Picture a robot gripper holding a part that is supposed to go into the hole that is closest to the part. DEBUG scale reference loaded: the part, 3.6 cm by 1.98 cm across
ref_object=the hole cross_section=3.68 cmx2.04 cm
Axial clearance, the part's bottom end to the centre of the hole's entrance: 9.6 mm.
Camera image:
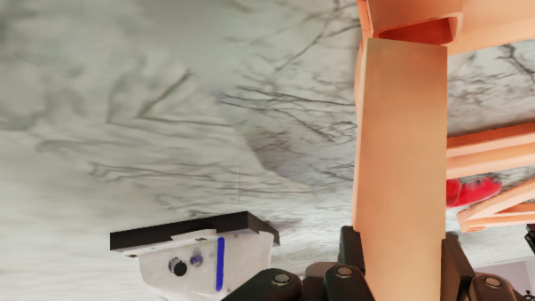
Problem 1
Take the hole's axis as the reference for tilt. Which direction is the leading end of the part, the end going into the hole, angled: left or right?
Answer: right
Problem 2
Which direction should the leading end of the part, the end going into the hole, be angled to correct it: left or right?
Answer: left
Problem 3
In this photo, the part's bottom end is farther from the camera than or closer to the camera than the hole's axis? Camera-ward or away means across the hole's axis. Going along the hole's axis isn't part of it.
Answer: Closer
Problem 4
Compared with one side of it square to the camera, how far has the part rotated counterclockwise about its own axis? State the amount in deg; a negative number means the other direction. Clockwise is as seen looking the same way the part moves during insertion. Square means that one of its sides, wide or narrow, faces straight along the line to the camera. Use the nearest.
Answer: -10.5
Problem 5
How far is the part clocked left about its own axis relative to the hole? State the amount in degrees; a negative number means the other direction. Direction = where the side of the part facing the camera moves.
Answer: -13.7
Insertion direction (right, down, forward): [-0.14, -0.96, 0.24]
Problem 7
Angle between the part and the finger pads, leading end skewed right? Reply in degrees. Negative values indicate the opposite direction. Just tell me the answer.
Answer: 0.3
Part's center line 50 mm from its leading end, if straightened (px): (423, 158)
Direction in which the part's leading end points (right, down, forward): [0.07, -0.96, 0.25]
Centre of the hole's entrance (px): (417, 37)
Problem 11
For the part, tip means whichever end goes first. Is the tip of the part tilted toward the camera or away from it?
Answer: away
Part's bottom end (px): (403, 55)
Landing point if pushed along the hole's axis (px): (399, 36)
